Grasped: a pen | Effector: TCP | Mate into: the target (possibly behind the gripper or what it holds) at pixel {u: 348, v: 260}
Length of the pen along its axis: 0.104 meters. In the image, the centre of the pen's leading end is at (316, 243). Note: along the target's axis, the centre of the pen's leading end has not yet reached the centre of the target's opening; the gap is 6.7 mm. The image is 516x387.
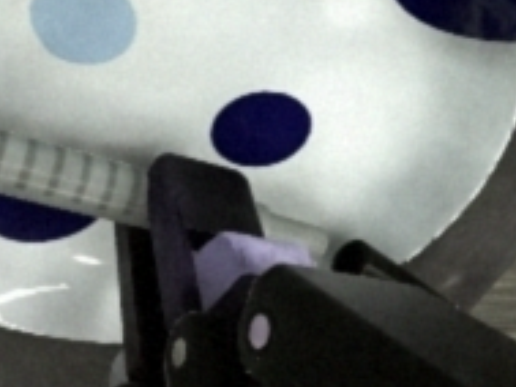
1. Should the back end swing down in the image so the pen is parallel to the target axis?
no

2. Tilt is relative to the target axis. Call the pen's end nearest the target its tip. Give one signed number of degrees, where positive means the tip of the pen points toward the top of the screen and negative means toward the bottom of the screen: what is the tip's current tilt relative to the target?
15

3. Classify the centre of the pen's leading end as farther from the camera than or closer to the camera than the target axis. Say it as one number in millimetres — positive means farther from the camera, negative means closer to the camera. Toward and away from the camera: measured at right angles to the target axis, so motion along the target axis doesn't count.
5.8

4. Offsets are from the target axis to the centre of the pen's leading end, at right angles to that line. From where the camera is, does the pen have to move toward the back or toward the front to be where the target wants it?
front

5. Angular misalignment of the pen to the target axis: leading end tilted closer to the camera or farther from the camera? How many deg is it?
farther, 5°

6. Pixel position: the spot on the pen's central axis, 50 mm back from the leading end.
(124, 193)

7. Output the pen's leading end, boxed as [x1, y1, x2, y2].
[305, 226, 328, 260]

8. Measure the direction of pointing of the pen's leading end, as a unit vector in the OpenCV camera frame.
[0.79, 0.27, 0.55]

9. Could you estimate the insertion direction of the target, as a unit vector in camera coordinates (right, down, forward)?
[0.71, 0.52, 0.47]

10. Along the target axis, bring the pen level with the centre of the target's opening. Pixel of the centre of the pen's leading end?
(334, 255)

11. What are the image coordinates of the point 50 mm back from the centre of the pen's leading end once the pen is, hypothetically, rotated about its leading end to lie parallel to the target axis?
(149, 131)

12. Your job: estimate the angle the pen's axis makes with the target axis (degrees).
16°
